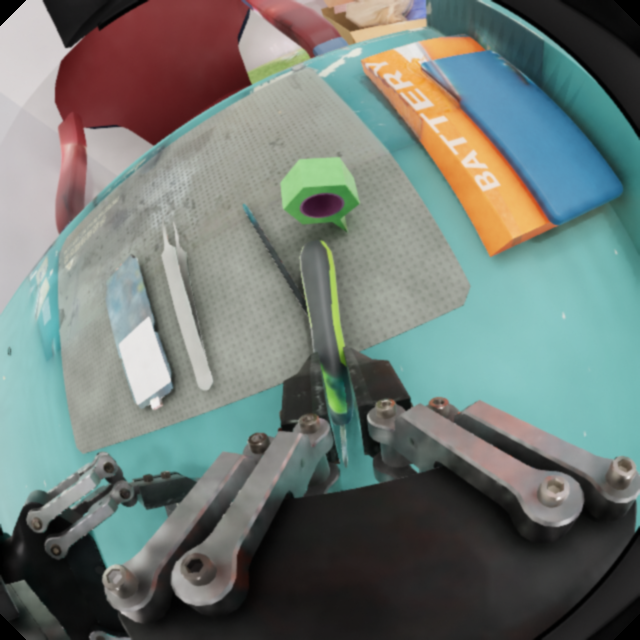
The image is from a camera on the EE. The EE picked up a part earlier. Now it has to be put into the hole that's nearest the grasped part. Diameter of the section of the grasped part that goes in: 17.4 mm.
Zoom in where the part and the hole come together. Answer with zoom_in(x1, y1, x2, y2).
zoom_in(180, 160, 430, 410)
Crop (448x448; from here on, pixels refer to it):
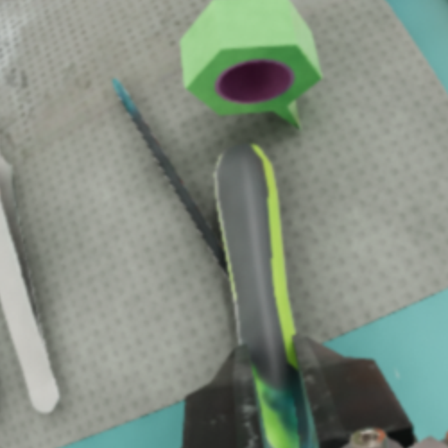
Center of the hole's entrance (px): (254, 82)
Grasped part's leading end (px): (240, 150)
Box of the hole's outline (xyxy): [218, 61, 290, 101]
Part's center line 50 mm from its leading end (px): (265, 316)
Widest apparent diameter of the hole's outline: 73 px
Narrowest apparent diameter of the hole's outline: 39 px
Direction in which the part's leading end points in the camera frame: [-0.14, -0.97, 0.20]
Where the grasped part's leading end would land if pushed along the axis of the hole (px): (235, 115)
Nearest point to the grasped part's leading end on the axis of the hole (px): (260, 119)
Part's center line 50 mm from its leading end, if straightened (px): (263, 316)
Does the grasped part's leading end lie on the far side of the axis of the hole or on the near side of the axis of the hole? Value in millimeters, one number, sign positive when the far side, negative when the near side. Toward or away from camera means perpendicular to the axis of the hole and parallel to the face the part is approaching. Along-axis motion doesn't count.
17
